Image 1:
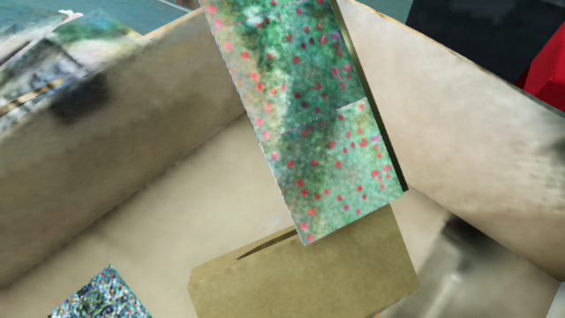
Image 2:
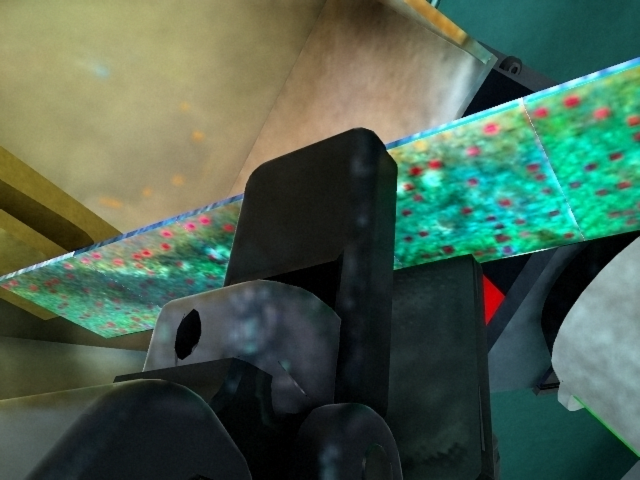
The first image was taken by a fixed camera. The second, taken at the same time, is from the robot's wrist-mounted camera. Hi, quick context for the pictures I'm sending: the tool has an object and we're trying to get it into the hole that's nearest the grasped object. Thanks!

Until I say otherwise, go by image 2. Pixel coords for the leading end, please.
(62, 308)
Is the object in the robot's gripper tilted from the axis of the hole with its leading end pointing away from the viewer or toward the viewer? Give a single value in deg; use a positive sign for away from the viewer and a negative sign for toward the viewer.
6
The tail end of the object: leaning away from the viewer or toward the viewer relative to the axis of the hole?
toward
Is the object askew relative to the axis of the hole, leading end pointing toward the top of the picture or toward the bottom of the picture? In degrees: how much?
up, 1°
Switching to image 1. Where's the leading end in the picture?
(357, 216)
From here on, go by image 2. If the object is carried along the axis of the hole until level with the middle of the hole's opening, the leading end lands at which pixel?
(57, 309)
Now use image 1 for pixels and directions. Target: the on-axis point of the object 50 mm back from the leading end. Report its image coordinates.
(285, 37)
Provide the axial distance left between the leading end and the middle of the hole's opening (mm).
1.6 mm
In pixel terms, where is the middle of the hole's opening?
(291, 233)
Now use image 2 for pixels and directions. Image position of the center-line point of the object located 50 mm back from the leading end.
(215, 267)
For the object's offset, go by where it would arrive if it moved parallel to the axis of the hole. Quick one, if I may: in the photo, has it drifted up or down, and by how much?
Down, 24.2 mm
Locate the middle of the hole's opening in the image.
(31, 211)
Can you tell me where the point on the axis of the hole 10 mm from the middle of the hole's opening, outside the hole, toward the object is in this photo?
(59, 199)
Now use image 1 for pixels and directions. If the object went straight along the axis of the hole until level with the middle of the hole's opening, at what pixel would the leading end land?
(359, 221)
